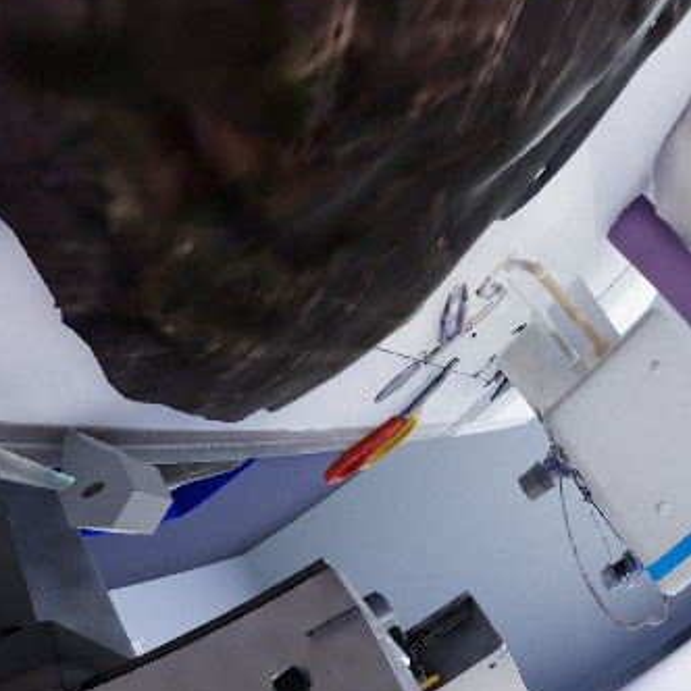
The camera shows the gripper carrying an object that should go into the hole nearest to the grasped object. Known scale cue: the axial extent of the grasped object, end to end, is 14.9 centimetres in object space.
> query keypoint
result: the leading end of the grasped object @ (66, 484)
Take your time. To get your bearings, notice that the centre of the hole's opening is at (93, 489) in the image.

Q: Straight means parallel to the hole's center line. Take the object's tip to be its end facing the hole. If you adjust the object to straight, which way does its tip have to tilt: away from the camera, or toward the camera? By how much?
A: Toward the camera, 2 degrees

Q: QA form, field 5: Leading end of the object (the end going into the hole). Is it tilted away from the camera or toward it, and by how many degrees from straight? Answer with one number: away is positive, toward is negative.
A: 2°

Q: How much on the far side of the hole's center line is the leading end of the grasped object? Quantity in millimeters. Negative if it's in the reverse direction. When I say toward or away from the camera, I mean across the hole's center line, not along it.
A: -4.8

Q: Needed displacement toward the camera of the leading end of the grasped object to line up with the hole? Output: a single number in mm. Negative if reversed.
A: -4.8

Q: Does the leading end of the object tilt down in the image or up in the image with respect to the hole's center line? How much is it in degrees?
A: 1° down

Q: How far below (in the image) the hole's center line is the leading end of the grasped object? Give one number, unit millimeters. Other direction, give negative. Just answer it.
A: 0.5

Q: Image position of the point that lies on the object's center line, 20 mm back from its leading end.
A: (39, 476)

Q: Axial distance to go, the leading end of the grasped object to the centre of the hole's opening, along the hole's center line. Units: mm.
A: 31.0 mm

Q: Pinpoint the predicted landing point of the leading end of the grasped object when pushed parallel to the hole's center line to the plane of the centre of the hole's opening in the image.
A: (103, 493)

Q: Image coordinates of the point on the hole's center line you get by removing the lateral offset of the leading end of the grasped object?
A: (54, 479)
